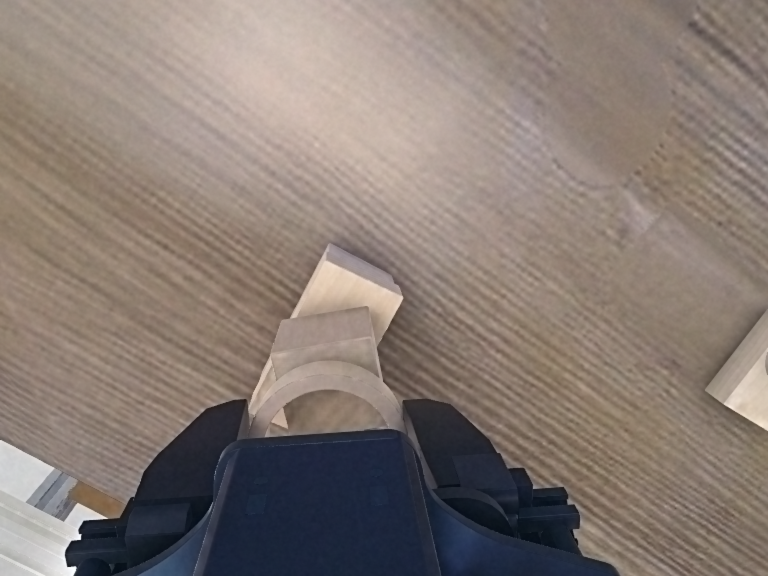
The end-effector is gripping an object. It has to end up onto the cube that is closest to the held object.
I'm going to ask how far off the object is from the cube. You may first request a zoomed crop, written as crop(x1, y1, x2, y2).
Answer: crop(200, 260, 470, 530)
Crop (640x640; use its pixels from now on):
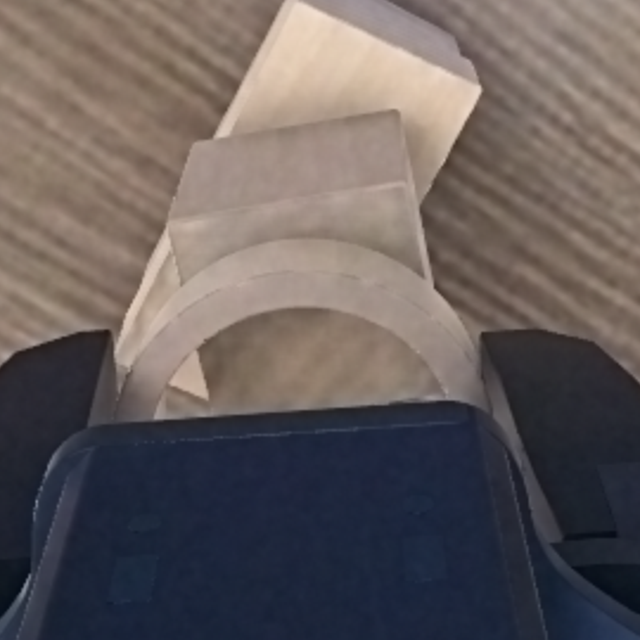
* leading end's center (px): (308, 408)
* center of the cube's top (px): (309, 310)
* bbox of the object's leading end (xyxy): [128, 237, 485, 575]
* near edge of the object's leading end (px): (317, 234)
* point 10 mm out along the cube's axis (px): (307, 346)
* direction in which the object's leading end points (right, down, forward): [-0.07, -0.11, 0.99]
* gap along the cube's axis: 7.1 mm
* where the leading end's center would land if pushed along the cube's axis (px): (309, 380)
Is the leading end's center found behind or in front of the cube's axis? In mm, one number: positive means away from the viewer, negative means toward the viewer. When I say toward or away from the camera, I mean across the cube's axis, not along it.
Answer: +9.3
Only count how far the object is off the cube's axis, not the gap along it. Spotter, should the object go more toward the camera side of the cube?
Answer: Yes
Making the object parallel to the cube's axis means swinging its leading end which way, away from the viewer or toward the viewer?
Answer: toward
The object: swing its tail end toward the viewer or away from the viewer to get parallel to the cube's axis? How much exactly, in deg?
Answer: away, 8.4°
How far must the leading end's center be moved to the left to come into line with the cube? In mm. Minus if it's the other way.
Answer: +0.5
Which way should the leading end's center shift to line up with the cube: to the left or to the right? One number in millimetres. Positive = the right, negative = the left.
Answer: -0.5
